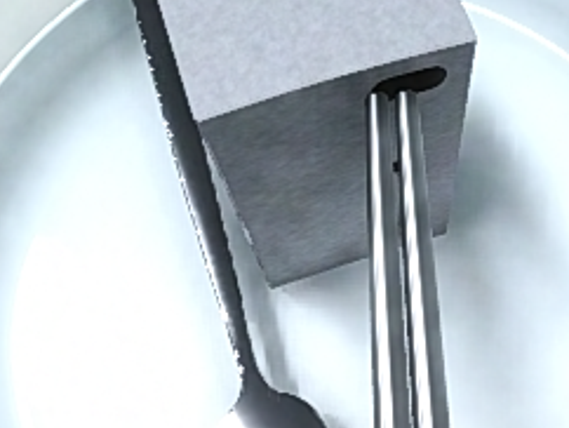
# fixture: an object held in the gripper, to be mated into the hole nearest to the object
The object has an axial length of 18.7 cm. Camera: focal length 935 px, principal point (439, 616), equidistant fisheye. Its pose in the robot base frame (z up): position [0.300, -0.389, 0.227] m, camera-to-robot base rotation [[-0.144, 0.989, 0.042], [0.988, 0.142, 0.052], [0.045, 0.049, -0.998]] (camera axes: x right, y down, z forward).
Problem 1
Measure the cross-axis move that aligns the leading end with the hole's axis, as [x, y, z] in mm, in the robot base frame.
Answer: [-1.4, 2.7, -1.6]

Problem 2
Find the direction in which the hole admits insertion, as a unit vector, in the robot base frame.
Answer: [-0.89, -0.46, 0.00]

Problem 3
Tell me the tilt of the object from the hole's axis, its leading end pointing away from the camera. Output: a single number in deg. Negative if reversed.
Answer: +2.0

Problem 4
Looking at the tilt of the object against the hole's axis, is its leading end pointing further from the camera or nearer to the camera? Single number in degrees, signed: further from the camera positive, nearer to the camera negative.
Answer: +2.0

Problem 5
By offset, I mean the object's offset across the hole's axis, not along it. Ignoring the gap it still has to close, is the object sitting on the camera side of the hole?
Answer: Yes

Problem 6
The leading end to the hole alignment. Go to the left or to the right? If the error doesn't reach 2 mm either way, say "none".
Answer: right

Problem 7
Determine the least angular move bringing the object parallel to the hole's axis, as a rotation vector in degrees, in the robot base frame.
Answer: [0, -1, 15]

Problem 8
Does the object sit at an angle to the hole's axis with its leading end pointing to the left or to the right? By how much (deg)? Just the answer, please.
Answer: 14.9° right

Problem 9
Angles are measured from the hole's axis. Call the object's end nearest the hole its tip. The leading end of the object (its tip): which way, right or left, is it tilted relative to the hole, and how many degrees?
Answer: Right, 14.9°

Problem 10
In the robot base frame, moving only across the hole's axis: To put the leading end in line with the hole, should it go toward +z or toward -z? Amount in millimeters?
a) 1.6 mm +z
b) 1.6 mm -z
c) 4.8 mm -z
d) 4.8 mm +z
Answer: b

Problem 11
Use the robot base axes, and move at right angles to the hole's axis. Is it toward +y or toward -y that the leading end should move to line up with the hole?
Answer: +y

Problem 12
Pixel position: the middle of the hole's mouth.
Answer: (408, 84)

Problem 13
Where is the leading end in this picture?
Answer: (391, 94)

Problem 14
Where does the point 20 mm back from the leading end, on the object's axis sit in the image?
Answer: (399, 223)

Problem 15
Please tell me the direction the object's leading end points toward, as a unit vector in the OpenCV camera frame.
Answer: [-0.06, -1.00, -0.06]

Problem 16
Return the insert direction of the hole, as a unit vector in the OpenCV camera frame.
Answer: [-0.32, -0.94, -0.06]

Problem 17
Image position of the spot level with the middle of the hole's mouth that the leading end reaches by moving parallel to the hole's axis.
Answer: (387, 84)
